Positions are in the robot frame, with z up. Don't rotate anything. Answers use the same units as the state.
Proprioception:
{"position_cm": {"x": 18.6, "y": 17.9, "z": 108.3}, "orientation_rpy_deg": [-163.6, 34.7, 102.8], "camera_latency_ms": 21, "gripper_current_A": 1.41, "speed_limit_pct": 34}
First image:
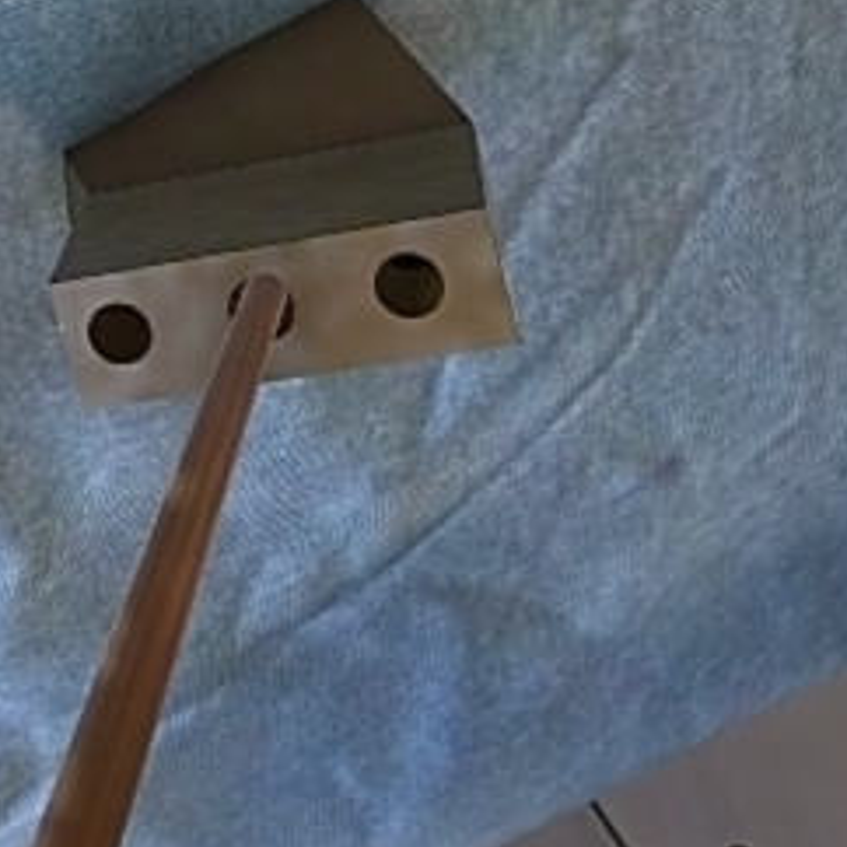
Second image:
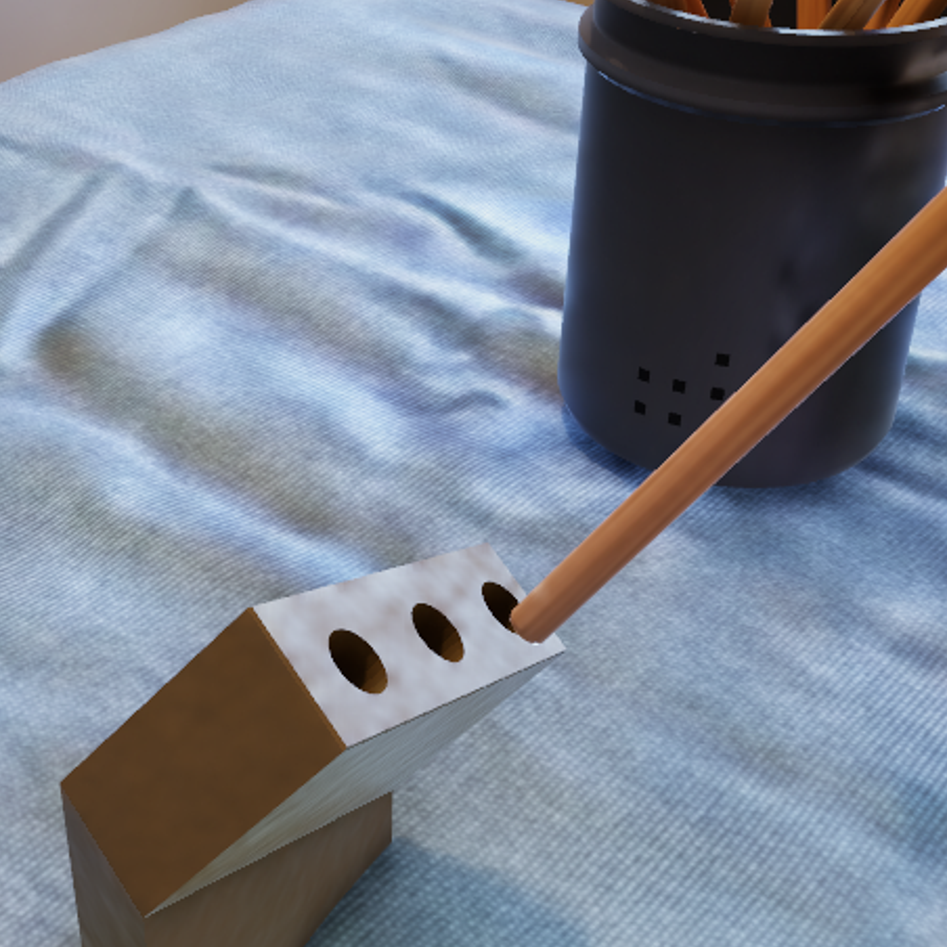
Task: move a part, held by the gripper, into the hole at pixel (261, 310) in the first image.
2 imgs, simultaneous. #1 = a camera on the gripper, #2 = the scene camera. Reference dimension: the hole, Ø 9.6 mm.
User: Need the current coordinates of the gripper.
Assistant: {"x": 18.6, "y": 17.9, "z": 108.3}
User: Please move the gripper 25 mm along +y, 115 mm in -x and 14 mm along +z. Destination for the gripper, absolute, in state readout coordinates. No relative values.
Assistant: {"x": 7.1, "y": 20.4, "z": 109.7}
